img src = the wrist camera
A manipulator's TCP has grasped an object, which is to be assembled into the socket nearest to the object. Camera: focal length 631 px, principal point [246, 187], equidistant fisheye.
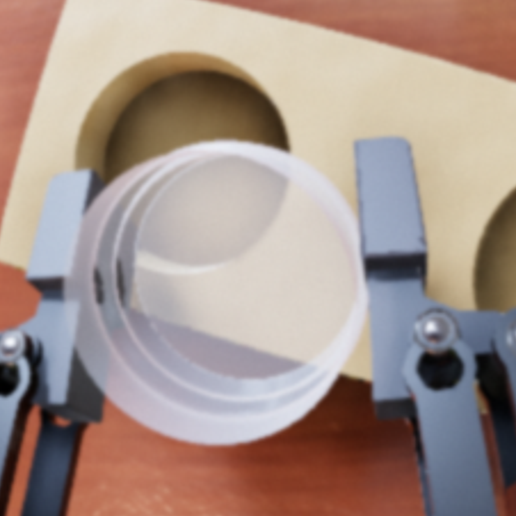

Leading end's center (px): [243, 269]
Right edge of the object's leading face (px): [361, 271]
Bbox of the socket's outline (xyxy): [74, 51, 290, 273]
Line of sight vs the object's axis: 15°
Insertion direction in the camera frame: [0.14, 0.04, 0.99]
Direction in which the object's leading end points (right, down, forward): [0.19, -0.03, 0.98]
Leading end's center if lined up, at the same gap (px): [160, 156]
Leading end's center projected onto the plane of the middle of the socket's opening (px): [253, 263]

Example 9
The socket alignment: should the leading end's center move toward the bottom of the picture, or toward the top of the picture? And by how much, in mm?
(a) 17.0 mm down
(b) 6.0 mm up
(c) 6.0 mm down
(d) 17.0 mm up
d

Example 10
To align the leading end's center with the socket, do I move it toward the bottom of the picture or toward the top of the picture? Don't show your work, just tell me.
Up

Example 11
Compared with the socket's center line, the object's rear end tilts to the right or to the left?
Left

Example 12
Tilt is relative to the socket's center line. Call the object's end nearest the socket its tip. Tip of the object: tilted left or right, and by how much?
Right by 3°

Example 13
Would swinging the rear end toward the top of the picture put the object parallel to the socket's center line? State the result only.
Yes
